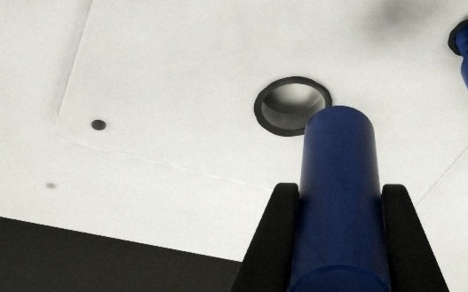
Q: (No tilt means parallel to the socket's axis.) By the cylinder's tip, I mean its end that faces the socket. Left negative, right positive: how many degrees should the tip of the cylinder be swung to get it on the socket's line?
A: -6°
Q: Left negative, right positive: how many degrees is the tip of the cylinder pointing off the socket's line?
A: 6°
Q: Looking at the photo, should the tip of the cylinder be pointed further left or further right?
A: It should be pointed further left.
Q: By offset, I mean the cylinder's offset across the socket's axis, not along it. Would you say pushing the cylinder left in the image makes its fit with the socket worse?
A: No
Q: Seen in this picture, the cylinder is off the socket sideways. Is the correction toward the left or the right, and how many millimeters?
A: Toward the left, 10.2 mm
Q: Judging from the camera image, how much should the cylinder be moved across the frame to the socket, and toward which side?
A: 10.2 mm toward the left
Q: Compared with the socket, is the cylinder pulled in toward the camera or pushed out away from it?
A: Pulled in
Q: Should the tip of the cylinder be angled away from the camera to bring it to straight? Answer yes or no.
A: no
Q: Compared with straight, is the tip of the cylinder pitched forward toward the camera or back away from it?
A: The tip is pitched back away from the camera.
